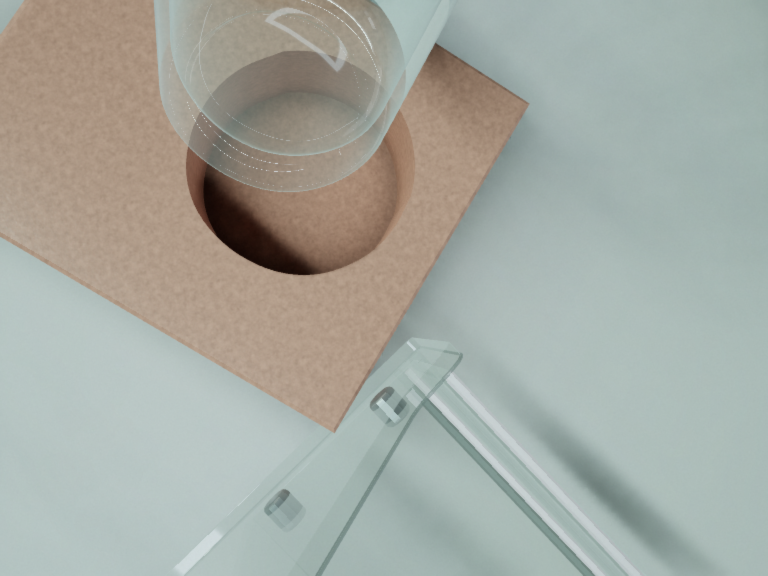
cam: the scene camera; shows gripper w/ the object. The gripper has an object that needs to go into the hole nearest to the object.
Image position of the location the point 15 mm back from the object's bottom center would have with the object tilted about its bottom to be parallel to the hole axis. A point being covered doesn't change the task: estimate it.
(276, 62)
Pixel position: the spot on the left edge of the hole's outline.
(185, 163)
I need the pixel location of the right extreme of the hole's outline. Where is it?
(414, 161)
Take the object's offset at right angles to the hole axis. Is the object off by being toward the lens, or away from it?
Away from the lens, 13 mm.
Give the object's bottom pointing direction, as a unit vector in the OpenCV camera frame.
[-0.25, 0.26, 0.93]
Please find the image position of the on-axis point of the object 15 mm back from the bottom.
(288, 45)
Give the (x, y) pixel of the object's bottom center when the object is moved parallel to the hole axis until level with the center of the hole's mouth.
(279, 98)
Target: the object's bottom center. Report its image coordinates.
(278, 90)
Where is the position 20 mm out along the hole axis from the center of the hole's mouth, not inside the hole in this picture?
(303, 136)
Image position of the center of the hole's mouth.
(302, 162)
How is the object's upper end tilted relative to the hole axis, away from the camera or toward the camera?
away
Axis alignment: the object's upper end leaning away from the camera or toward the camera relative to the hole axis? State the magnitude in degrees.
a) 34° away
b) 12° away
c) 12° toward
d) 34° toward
b
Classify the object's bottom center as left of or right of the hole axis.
left
